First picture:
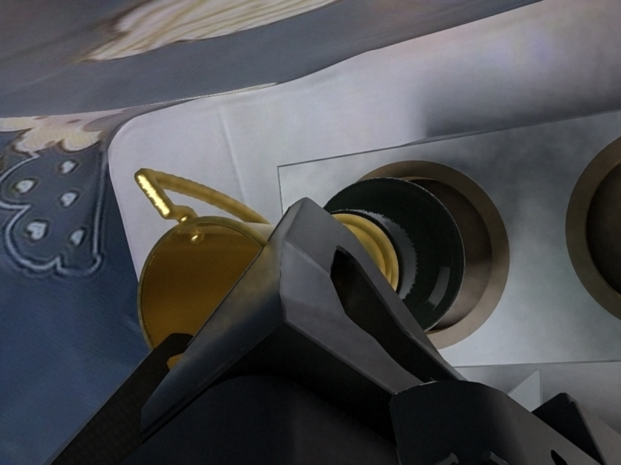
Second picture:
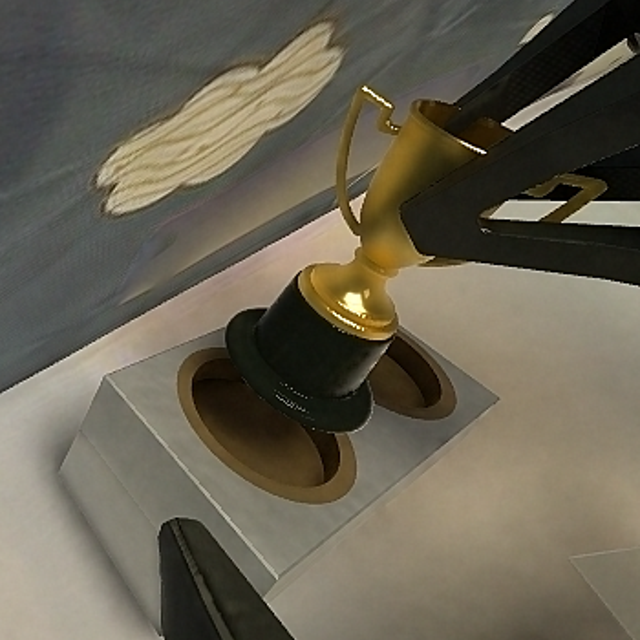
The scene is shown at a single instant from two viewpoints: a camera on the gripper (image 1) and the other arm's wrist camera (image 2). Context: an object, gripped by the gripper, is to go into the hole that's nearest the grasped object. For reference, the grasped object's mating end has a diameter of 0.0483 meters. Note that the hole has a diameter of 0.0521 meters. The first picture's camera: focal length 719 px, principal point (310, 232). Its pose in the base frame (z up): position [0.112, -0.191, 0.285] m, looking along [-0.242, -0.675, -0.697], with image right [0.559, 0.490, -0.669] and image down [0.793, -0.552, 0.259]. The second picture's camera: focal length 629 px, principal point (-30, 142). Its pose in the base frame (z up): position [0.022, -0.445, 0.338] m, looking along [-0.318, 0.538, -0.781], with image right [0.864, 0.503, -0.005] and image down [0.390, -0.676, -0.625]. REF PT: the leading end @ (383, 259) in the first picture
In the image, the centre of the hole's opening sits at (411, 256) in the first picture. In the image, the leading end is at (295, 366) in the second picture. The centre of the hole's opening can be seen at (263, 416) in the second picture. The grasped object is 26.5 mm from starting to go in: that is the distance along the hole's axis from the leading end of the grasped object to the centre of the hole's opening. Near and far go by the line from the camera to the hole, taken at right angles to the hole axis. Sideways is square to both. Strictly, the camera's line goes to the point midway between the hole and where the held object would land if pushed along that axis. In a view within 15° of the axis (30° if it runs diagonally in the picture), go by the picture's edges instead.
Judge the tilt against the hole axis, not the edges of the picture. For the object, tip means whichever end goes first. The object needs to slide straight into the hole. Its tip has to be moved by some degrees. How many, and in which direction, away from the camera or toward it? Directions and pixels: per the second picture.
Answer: 2 degrees, toward the camera.
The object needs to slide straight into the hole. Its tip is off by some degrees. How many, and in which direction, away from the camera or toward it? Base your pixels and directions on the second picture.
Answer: 2 degrees, away from the camera.
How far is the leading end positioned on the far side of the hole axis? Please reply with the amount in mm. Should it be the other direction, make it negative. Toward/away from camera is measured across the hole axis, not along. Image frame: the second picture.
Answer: -1.2
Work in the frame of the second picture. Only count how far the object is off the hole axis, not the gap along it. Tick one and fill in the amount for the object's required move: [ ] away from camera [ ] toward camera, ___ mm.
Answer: Away from camera, 1.2 mm
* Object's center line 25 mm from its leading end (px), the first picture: (353, 267)
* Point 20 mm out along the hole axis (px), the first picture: (393, 258)
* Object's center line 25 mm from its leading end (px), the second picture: (334, 316)
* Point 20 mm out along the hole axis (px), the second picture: (288, 378)
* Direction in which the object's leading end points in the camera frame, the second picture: [-0.22, 0.82, 0.52]
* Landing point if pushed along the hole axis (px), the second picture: (261, 417)
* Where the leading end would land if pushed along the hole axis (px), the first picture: (407, 256)
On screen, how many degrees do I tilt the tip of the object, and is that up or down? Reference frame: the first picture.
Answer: 3°, down
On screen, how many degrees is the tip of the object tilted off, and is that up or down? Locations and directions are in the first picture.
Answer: 3°, up
